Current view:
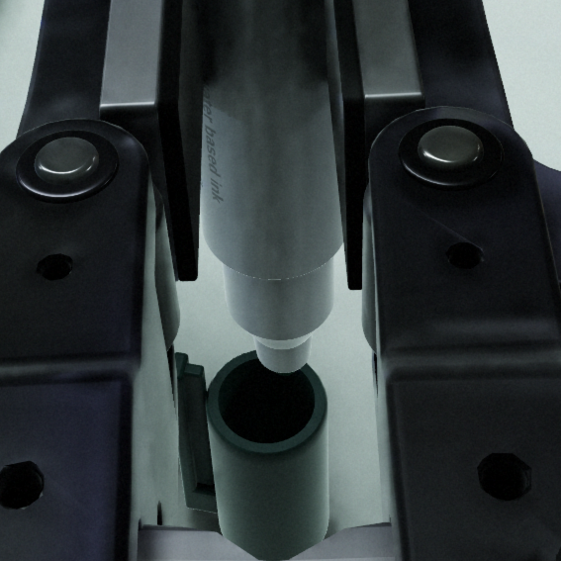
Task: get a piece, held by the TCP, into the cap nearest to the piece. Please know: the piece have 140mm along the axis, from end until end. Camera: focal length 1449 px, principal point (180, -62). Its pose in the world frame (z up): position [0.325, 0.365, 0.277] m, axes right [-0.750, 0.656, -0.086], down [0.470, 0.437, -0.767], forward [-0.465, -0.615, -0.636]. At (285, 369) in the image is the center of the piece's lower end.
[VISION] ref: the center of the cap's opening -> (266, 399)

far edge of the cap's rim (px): (263, 358)
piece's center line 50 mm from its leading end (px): (267, 102)
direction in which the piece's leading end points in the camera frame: [0.08, 0.78, 0.63]
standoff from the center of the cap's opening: 17.5 mm
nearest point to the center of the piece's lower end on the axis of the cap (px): (260, 327)
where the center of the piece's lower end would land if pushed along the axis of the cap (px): (290, 441)
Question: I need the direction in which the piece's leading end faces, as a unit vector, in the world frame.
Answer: [0.01, 0.01, -1.00]
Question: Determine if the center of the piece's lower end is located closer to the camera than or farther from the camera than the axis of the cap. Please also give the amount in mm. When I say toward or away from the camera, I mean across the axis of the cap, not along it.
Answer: closer, 6.7 mm
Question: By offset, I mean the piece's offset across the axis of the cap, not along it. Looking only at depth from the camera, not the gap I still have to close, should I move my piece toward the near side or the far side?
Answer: Toward the far side.
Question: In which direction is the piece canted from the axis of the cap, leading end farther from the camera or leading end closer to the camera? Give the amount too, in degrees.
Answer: closer, 1 degree
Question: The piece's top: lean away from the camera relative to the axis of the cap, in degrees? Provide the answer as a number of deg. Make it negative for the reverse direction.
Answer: 1
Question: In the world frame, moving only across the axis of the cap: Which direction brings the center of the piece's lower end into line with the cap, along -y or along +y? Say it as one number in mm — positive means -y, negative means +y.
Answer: 7.0
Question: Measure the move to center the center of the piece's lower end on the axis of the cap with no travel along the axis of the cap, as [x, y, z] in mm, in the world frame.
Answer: [-2.1, -7.0, 0.0]
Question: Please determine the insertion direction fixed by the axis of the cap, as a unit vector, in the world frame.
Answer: [0.00, 0.00, -1.00]
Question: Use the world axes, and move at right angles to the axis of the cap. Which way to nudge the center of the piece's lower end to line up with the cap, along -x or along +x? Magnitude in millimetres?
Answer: -x, 2.1 mm
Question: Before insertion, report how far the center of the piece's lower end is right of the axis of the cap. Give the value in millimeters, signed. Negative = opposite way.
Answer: 2.9
